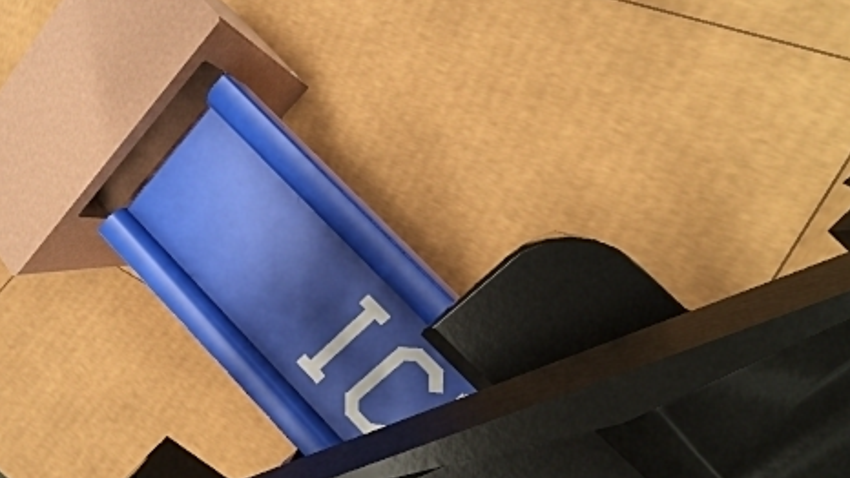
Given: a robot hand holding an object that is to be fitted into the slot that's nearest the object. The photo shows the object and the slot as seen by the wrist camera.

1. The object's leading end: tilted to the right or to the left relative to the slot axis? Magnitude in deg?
Left, 4°

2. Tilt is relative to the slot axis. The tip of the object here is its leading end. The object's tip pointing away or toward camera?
toward

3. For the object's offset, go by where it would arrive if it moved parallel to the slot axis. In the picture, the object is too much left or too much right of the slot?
Too much right

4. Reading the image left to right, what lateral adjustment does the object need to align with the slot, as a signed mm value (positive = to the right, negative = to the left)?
-1.6 mm

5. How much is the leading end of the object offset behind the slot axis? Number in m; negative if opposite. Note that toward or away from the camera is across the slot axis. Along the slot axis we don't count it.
-0.0024

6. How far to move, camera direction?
2.4 mm away from the camera.
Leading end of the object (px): (168, 157)
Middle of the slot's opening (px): (152, 147)
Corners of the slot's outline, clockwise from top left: (204, 59), (230, 75), (111, 218), (76, 217)
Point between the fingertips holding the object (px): (399, 392)
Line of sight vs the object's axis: 68°
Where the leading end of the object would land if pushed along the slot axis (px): (154, 140)
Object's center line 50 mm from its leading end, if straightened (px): (273, 281)
